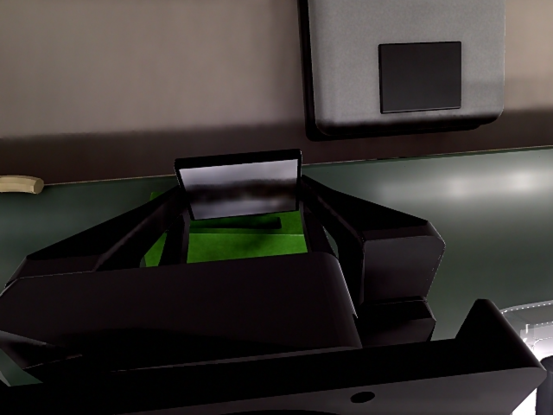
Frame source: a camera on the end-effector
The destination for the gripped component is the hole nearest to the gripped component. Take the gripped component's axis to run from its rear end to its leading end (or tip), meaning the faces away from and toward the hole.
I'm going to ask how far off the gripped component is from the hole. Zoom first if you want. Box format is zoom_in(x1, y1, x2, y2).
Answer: zoom_in(40, 70, 330, 360)
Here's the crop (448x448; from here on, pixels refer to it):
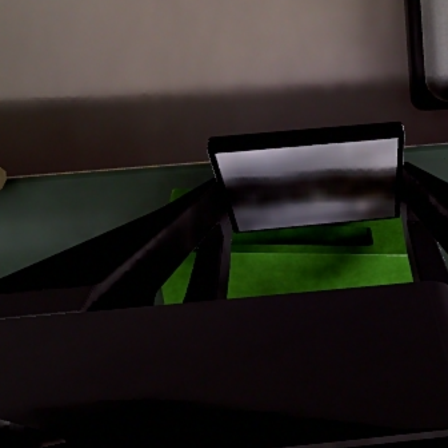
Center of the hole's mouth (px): (286, 234)
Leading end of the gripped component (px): (317, 220)
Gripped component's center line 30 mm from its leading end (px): (307, 144)
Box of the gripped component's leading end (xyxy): [233, 205, 401, 235]
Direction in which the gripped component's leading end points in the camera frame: [0.02, 0.67, 0.74]
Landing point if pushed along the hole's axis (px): (316, 232)
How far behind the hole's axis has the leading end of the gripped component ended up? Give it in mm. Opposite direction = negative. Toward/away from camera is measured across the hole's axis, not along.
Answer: 2
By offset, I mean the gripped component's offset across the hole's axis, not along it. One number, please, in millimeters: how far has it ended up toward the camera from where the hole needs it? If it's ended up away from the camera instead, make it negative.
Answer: -2 mm
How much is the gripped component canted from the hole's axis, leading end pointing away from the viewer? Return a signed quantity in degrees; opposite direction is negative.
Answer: 6.9
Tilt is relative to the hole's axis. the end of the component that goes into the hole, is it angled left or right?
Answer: right
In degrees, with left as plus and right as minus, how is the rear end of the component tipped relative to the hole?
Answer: +8.6°
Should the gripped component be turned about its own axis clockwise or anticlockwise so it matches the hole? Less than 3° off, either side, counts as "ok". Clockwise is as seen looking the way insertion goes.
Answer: ok
